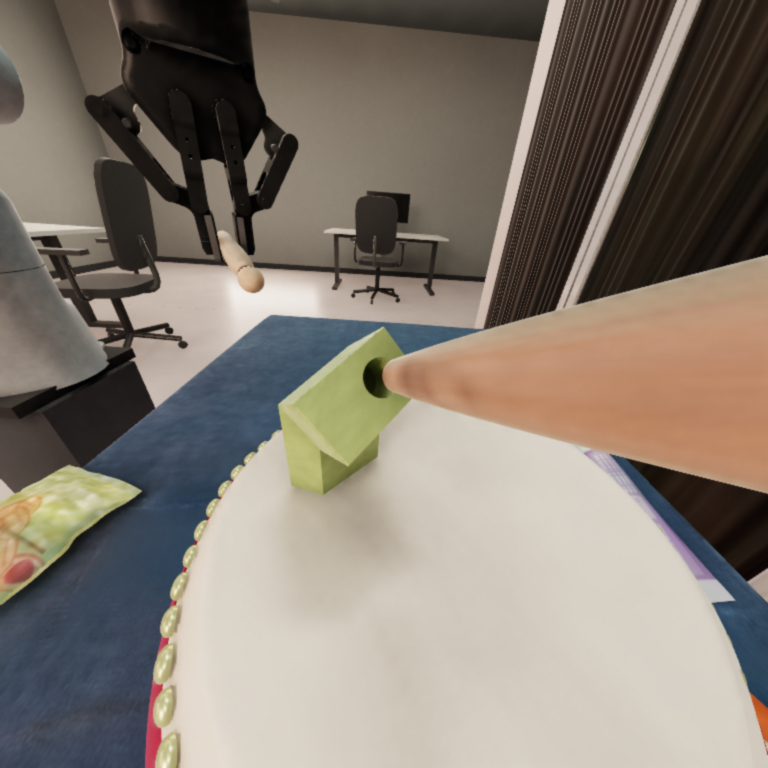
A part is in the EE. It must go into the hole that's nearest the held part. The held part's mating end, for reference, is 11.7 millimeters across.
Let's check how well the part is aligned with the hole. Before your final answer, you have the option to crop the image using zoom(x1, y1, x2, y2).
zoom(330, 280, 530, 480)
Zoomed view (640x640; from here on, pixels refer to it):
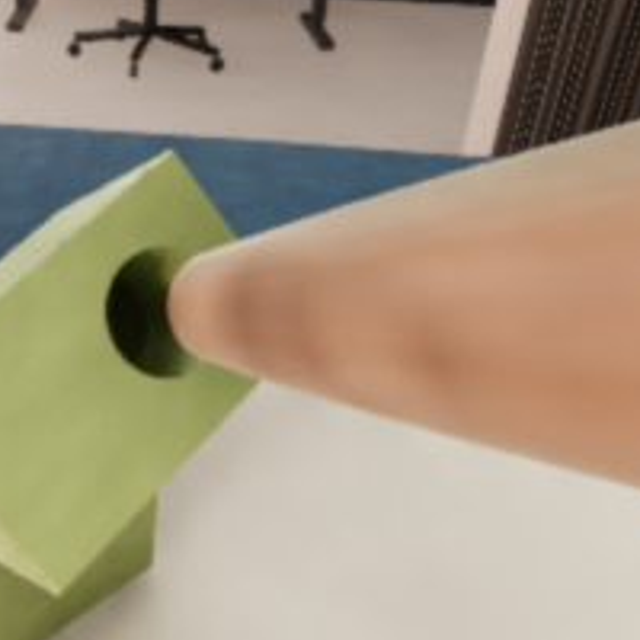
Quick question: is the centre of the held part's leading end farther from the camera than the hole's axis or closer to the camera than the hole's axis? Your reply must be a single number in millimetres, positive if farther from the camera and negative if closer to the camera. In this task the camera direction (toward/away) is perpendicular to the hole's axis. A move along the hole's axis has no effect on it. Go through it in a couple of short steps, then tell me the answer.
Leading end at x=211, y=306, hole at x=166, y=312
Gap along the axis ≈ 8.8 mm
Pushed straight in, it lands at x=166, y=314
Its miss has a component of 0.6 px closer to the camera
Scale that way ≈ 9.42 px/mm
Offset = 0.6 / 9.42 = 0.1 mm
=> -0.1
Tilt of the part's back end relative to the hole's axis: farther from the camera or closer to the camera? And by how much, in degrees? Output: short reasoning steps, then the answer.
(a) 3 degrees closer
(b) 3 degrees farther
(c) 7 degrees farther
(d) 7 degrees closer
Leading end at x=211, y=306
30 mm back along its center line: x=431, y=306
If it were straight, that would be at x=473, y=257
The difference has a component of 46.5 px closer to the camera
At about 13.48 px/mm, that's 46.5 / 13.48 = 3.4 mm
Its back end leans asin(3.4 / 30) = 7° that way, so its leading end points farther from the camera
=> d
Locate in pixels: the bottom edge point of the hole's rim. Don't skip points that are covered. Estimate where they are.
x=178, y=377
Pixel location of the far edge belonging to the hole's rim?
x=222, y=302
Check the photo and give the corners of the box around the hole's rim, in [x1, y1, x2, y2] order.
[105, 247, 223, 378]
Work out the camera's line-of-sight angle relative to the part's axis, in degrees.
24
